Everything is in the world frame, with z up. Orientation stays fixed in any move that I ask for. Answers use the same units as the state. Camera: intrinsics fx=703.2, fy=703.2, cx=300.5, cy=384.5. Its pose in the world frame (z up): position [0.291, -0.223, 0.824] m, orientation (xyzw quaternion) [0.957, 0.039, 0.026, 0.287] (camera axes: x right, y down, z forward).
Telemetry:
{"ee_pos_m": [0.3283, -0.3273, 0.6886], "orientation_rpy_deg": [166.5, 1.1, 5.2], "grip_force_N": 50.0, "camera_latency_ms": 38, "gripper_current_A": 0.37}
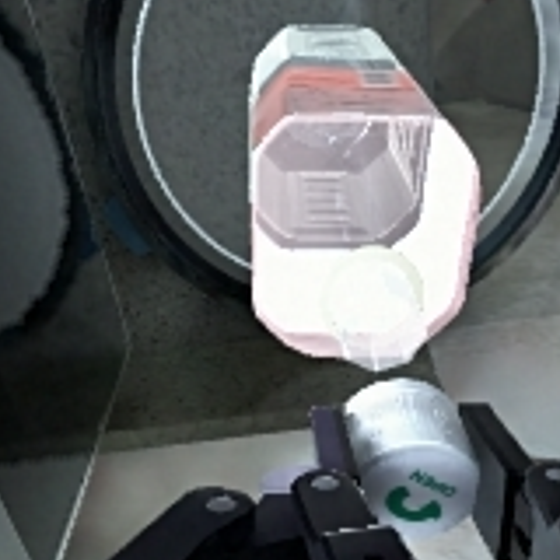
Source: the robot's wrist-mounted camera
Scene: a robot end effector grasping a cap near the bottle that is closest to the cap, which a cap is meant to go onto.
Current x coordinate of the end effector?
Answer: 0.3283
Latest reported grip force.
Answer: 50.0 N
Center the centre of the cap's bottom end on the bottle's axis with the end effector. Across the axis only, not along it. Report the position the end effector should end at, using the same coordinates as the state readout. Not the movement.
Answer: [0.3276, -0.3176, 0.6886]
